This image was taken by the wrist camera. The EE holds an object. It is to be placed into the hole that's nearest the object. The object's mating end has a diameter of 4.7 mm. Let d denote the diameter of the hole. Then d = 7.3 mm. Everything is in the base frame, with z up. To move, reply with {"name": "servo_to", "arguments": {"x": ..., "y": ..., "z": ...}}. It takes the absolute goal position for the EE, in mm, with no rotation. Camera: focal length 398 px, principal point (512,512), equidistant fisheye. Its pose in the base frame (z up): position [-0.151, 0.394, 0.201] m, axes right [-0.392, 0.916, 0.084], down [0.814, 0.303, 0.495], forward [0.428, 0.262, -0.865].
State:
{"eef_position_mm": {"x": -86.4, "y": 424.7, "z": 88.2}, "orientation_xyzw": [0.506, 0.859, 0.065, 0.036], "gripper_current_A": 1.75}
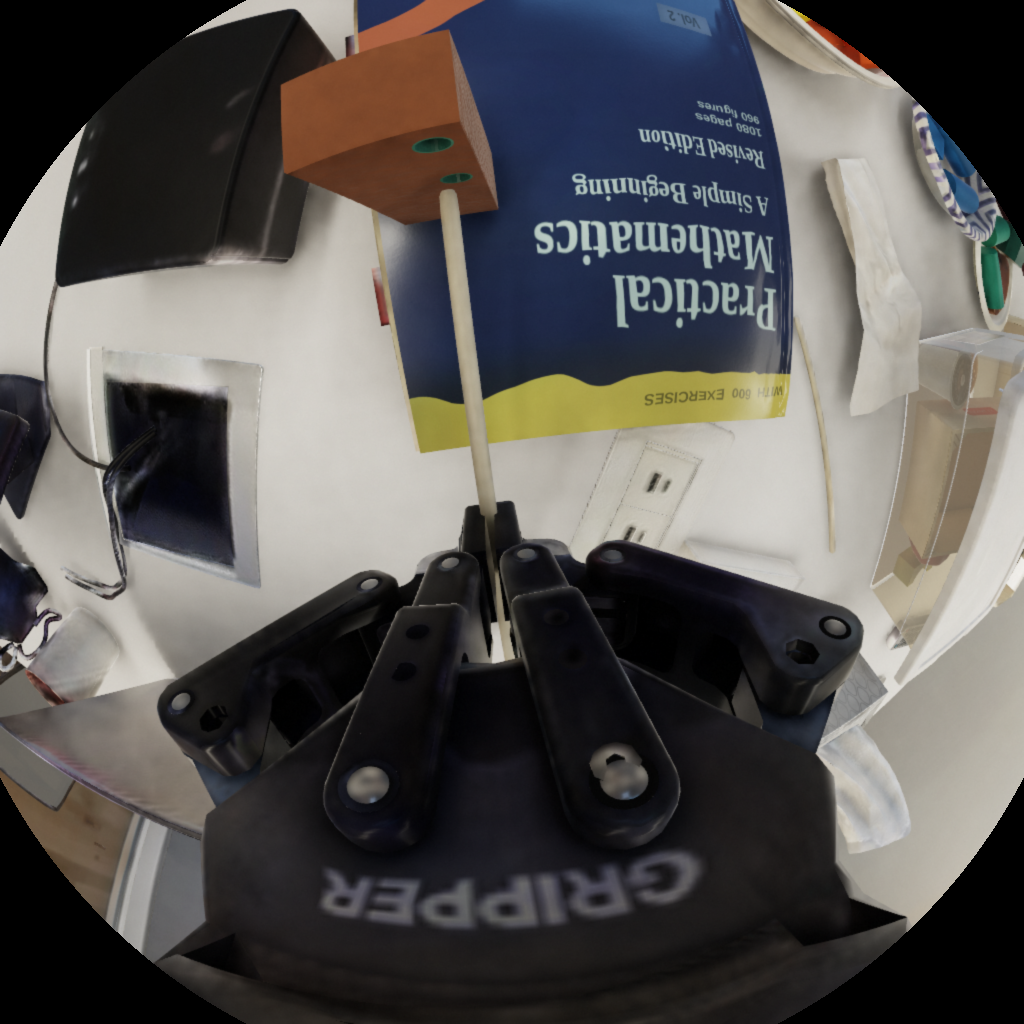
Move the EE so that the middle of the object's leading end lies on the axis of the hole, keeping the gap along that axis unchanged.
{"name": "servo_to", "arguments": {"x": -87.6, "y": 426.9, "z": 85.6}}
